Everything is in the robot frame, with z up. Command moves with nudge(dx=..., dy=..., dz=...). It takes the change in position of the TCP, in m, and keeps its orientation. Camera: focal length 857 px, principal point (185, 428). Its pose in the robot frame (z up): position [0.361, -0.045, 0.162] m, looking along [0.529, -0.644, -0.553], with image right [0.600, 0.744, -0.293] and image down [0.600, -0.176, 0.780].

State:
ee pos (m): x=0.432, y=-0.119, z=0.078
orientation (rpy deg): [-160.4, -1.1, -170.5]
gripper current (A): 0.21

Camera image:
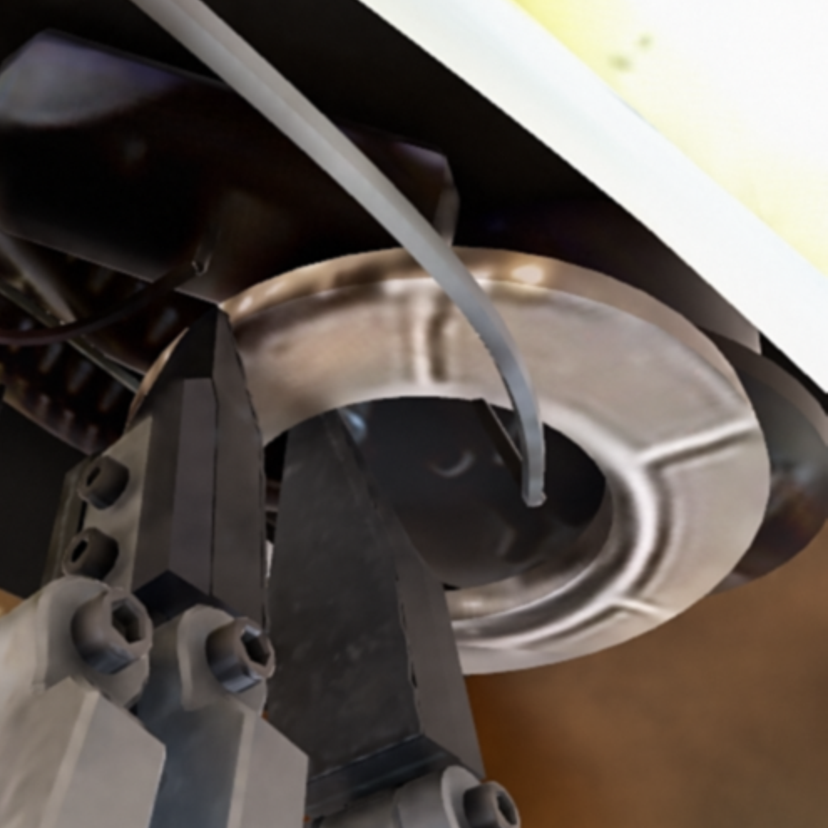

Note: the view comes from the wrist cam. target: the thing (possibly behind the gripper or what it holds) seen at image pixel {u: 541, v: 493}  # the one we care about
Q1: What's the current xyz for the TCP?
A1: x=0.432, y=-0.119, z=0.078
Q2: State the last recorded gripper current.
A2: 0.21 A
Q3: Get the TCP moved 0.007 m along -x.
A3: nudge(dx=-0.007, dy=0.000, dz=0.000)
